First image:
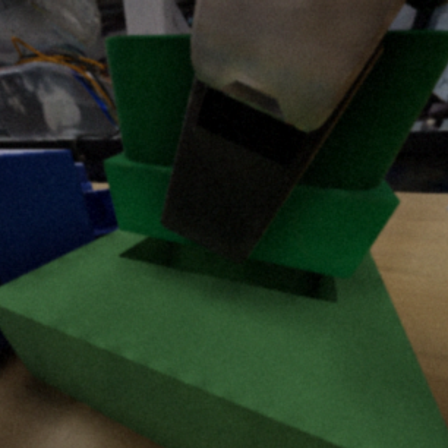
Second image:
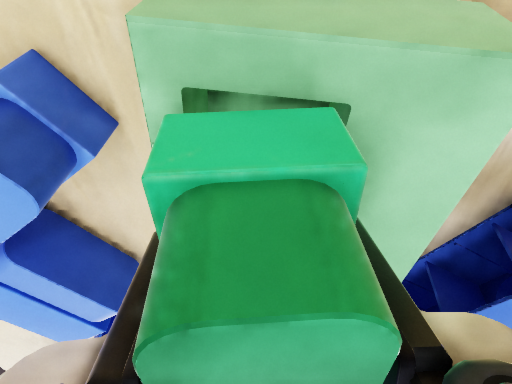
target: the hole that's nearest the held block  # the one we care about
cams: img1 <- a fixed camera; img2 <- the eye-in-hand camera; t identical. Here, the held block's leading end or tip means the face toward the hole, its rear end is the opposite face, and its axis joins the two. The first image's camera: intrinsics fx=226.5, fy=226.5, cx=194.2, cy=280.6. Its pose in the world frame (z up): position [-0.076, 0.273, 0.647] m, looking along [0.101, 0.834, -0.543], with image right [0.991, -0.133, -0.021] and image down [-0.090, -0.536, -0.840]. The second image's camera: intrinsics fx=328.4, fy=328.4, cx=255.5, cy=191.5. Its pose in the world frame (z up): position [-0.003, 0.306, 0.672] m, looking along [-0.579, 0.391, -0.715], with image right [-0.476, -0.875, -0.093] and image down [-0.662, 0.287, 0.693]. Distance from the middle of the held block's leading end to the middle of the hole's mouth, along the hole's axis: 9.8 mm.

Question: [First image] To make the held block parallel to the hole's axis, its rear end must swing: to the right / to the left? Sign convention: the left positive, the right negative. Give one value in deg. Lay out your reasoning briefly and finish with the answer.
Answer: Leading end at [232, 224]
10 mm back along its center line: [237, 192]
If it were straight, that would be at [235, 191]
The difference has a component of 2.2 px to the right
At about 3.55 px/mm, that's 2.2 / 3.55 = 0.6 mm
Its rear end leans asin(0.6 / 10) = 3° that way, so its leading end points to the left
=> 3
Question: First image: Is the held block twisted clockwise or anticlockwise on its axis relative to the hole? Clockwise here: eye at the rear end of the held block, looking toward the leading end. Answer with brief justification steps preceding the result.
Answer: Across its leading end, its midline runs from [143, 208] to [343, 245]
Matched to the hole, that would run from [147, 205] to [344, 250]
So it's rolled about 5° anticlockwise
=> anticlockwise
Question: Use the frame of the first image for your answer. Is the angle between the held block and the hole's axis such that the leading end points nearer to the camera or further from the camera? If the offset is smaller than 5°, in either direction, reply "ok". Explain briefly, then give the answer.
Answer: Leading end at [232, 224]
10 mm back along its center line: [237, 192]
If it were straight, that would be at [235, 191]
The difference has a component of 1.2 px nearer to the camera
At about 0.75 px/mm, that's 1.2 / 0.75 = 1.6 mm
Its rear end leans asin(1.6 / 10) = 9° that way, so its leading end points further from the camera
=> further
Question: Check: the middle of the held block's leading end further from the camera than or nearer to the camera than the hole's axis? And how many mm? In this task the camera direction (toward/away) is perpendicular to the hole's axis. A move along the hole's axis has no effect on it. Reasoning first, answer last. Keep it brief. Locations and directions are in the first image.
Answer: The first image: leading end at [232, 224], hole at [225, 251]
The second image: leading end at [254, 233], hole at [255, 209]
Let g be the gap along the axis, d the offset away from the first image's camera, and s the offset to the right in the first image
s ≈ 1.8 mm
In the first image it looks 8.5 mm out along the axis: 0.9 g + 0.43 d - 0.01 s = 8.5
In the second image it looks 0.3 mm across the axis (right is positive): -0.96 d - 0.3 s = 0.3
Solving: g = 9.9 mm, d = -0.9 mm
=> nearer, 0.9 mm
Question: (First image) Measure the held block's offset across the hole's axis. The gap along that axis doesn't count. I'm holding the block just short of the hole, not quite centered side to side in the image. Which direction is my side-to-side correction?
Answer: Leftward.
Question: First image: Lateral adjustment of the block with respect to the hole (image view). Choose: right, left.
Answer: Left
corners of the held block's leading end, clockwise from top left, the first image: [117, 230], [163, 191], [337, 220], [351, 280]
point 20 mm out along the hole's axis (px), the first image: [229, 189]
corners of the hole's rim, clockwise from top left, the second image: [180, 86], [352, 104], [300, 281], [199, 269]
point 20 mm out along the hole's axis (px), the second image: [247, 275]
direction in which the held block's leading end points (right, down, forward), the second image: [-0.06, -0.62, 0.78]
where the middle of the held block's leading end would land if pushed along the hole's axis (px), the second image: [257, 204]
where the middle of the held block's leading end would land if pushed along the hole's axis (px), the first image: [230, 253]
